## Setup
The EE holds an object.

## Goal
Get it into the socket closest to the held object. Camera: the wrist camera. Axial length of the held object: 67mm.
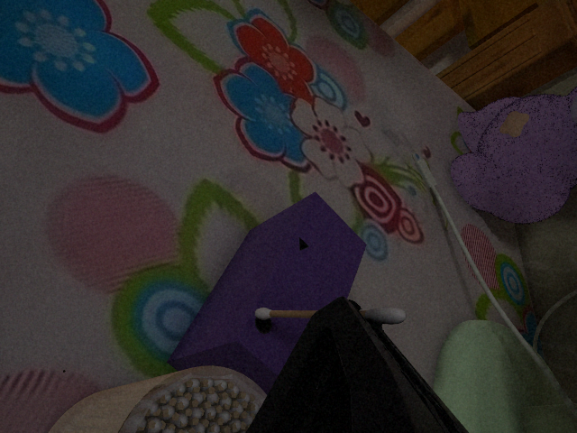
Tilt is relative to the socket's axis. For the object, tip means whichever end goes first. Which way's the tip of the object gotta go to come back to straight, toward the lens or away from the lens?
Toward
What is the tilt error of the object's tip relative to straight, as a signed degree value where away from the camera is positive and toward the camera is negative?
+9.3°
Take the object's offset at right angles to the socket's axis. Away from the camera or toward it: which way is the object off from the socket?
toward
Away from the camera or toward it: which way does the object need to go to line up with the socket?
away
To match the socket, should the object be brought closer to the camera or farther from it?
Farther
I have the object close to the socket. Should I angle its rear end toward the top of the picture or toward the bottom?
Top
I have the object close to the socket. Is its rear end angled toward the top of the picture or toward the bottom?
Bottom
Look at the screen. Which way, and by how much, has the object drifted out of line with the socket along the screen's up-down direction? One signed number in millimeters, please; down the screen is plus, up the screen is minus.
-4.0 mm
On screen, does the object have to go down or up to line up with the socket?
Down
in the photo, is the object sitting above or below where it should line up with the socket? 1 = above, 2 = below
1
